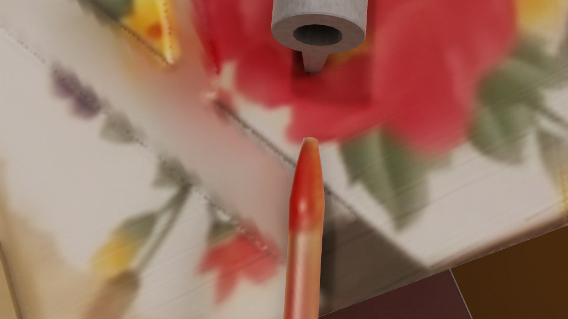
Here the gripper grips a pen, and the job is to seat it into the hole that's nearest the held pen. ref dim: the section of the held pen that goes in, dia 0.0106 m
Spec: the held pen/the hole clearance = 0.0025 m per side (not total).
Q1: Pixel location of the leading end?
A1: (310,139)

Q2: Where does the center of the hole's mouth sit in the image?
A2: (317,35)

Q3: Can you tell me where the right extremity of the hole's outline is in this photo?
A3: (343,37)

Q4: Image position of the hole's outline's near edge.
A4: (318,24)

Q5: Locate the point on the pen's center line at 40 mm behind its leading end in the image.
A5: (303,272)

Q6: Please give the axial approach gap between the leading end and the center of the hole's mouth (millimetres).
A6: 33 mm

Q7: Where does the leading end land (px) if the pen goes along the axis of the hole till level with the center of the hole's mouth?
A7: (317,39)

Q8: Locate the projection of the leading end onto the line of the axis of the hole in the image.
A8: (310,137)

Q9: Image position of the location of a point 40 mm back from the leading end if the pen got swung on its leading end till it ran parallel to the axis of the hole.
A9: (300,272)

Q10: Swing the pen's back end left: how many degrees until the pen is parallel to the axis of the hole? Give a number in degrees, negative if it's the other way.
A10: 1

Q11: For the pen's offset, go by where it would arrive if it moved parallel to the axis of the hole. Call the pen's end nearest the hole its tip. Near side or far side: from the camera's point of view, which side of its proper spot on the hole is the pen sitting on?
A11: Far side

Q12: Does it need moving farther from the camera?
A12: No.

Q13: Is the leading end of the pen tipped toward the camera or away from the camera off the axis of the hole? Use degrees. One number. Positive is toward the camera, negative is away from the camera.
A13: -2

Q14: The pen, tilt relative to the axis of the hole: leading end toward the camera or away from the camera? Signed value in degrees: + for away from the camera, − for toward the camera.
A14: 2
